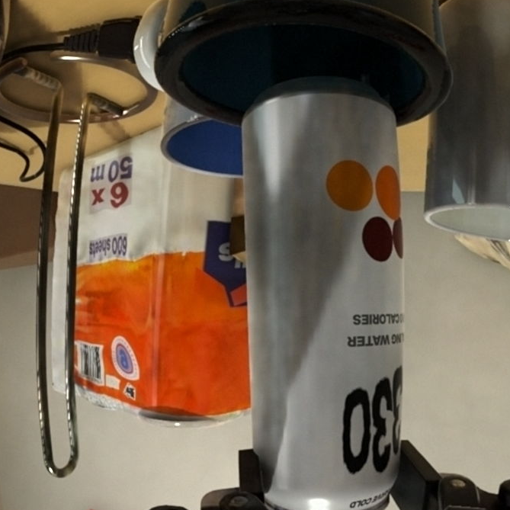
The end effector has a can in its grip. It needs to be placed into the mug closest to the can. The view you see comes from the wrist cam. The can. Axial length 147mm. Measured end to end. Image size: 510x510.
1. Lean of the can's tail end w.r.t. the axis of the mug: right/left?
Right

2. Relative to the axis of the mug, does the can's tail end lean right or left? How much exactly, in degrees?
Right, 6 degrees

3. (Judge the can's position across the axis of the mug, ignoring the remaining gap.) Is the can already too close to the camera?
No

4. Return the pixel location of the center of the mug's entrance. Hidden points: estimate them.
(300, 86)

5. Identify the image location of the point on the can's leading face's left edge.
(252, 106)

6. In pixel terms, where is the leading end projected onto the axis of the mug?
(300, 97)

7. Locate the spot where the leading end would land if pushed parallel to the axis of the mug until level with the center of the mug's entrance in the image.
(317, 92)
